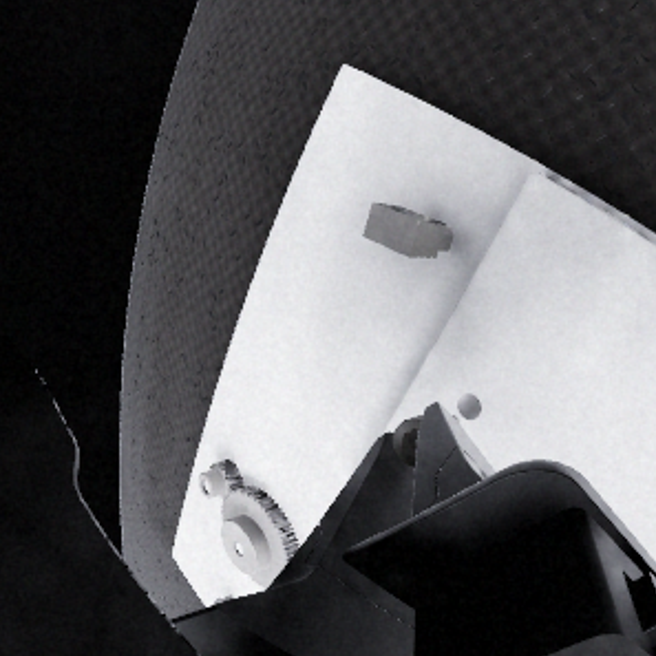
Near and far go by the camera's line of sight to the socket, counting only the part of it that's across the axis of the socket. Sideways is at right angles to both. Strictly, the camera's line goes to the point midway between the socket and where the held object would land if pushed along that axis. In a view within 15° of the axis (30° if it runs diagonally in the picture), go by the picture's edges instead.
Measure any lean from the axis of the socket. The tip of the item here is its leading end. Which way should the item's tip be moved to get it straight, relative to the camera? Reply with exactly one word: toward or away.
toward
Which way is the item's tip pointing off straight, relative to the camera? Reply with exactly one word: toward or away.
away
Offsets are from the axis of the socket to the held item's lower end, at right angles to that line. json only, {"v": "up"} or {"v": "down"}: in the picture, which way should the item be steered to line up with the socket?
{"v": "up"}
